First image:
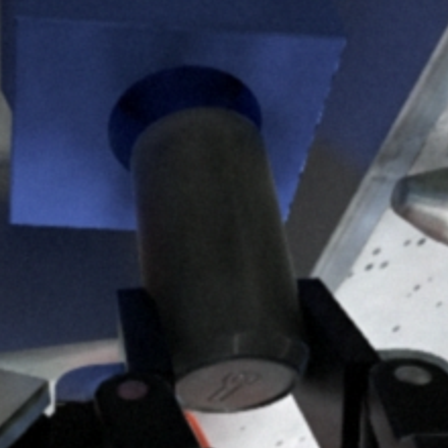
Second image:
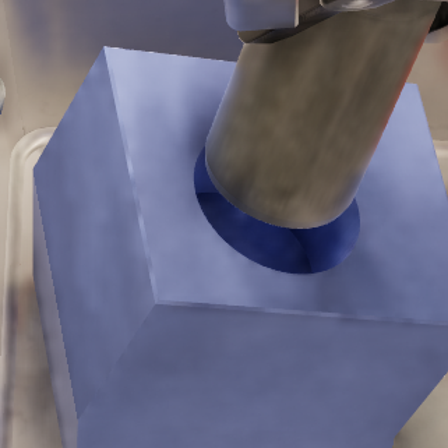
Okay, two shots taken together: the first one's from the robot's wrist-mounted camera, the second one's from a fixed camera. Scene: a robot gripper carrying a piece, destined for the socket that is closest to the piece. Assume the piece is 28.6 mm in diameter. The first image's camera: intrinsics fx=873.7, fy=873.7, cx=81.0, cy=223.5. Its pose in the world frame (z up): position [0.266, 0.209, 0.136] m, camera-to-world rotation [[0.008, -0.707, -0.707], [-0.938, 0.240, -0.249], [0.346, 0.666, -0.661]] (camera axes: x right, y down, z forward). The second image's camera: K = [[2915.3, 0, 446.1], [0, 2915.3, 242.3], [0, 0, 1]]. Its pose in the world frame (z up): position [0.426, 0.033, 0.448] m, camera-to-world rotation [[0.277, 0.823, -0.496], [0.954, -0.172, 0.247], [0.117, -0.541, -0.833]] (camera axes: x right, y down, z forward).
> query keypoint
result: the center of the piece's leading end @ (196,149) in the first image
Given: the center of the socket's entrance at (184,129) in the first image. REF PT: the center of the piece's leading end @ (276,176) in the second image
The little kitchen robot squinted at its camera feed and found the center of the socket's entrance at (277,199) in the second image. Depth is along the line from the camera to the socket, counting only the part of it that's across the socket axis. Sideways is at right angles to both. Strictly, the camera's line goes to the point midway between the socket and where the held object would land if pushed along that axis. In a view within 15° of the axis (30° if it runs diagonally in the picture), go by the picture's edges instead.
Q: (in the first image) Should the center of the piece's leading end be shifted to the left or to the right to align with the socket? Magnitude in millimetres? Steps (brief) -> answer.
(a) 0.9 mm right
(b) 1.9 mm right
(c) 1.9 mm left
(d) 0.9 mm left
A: Leading end at (196,149), socket at (184,129)
Gap along the axis ≈ 5.2 mm
Pushed straight in, it lands at (193,134)
Its miss has a component of 8.8 px to the right
Scale that way ≈ 4.69 px/mm
Offset = 8.8 / 4.69 = 1.9 mm
So: c

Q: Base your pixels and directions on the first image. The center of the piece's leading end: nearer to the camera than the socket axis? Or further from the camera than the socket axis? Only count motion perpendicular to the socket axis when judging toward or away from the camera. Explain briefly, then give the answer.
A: The first image: leading end at (196,149), socket at (184,129)
The second image: leading end at (276,176), socket at (277,199)
Let g be the gap along the axis, d the offset away from the first image's camera, and s the offset to the right in the first image
s ≈ 1.9 mm
In the first image it looks 4.6 mm out along the axis: 0.63 g + 0.77 d - 0.01 s = 4.6
In the second image it looks -2.4 mm across the axis (right is positive): -0.8 d - 0.6 s = -2.4
Solving: g = 5.4 mm, d = 1.6 mm
So: Further

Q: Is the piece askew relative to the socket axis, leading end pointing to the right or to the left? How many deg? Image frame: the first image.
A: Left, 1°

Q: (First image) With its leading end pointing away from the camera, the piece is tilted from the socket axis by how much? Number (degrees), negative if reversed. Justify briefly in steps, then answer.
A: If it were straight, the piece would be seen about 41° from end-on
It's seen about 51° from end-on
Its tail end leans 51 - 41 = 10° further from the camera, so its leading end points nearer to the camera
So: -10
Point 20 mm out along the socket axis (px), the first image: (192,193)
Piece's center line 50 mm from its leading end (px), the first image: (231,365)
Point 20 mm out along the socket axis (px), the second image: (322,134)
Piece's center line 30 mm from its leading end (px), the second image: (329,53)
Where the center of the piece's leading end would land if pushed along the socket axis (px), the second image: (265,193)
